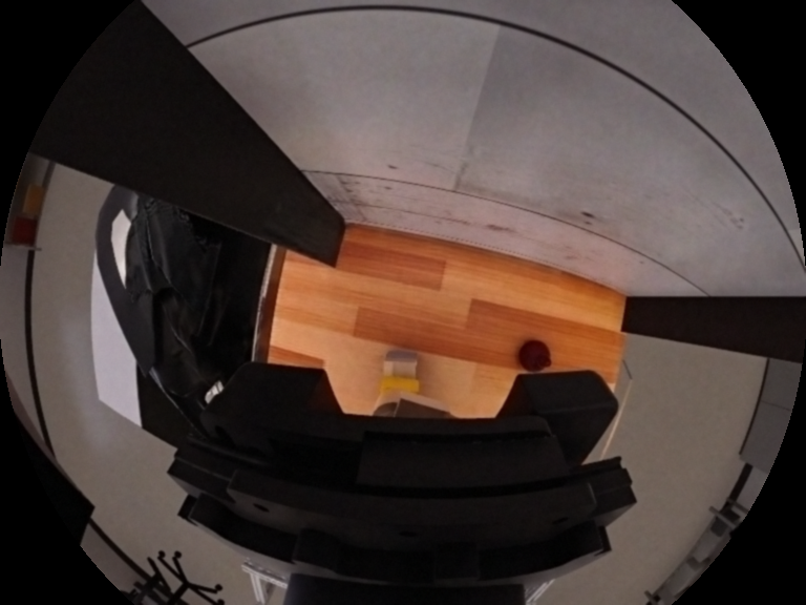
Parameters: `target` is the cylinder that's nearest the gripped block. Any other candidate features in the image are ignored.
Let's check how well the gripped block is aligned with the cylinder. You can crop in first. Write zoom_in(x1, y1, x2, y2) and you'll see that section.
zoom_in(330, 320, 480, 470)
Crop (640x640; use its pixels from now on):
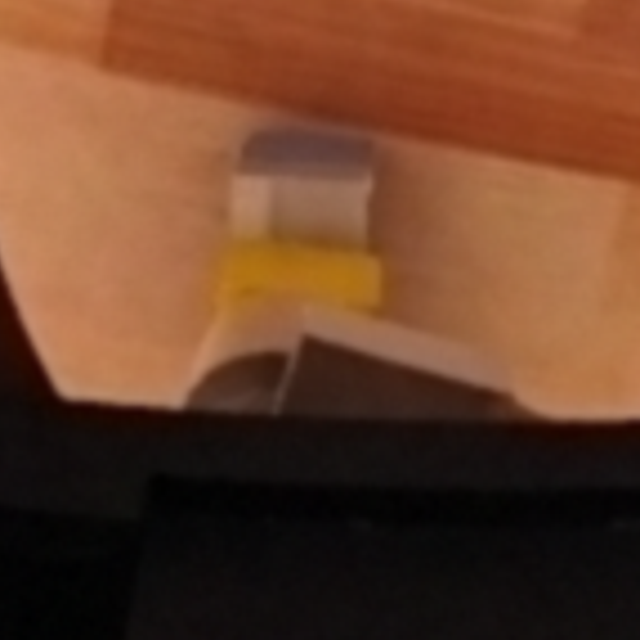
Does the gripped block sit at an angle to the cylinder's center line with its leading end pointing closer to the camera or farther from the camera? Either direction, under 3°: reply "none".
none
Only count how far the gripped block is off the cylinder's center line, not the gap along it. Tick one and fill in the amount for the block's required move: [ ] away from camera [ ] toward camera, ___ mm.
Away from camera, 7.3 mm
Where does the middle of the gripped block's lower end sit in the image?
[377, 416]
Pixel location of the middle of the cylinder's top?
[275, 443]
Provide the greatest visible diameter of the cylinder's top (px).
206
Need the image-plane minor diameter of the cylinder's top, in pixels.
180
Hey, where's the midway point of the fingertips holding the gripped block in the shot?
[373, 419]
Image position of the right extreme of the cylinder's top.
[379, 452]
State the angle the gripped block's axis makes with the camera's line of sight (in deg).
24
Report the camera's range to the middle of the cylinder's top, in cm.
18.1 cm
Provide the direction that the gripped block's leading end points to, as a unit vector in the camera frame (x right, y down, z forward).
[0.06, -0.01, 1.00]
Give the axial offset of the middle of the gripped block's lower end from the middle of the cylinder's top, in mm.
3.2
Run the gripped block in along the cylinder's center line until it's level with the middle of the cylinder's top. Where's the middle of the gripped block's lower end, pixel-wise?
[377, 408]
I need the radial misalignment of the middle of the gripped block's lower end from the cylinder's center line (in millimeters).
16.1
